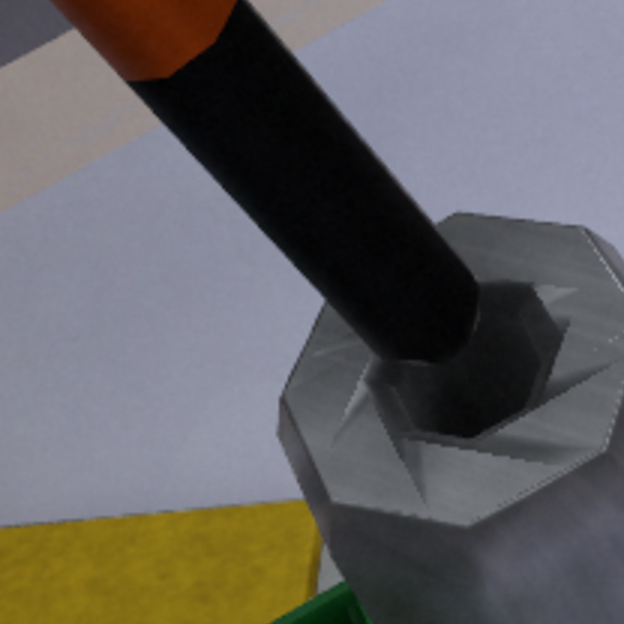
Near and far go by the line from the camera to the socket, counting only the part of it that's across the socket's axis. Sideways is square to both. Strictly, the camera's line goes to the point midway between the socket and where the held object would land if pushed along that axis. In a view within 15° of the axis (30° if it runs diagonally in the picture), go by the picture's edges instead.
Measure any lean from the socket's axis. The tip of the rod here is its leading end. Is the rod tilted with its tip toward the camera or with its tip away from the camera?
It's tilted 7.3° with its tip toward the camera.
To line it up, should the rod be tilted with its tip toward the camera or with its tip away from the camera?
Tilt it 7.3° with its tip away from the camera.
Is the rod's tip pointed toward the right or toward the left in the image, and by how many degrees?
Toward the right, 11.2°
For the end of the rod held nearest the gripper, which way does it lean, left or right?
left
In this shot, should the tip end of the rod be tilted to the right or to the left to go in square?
It should be tilted to the left.
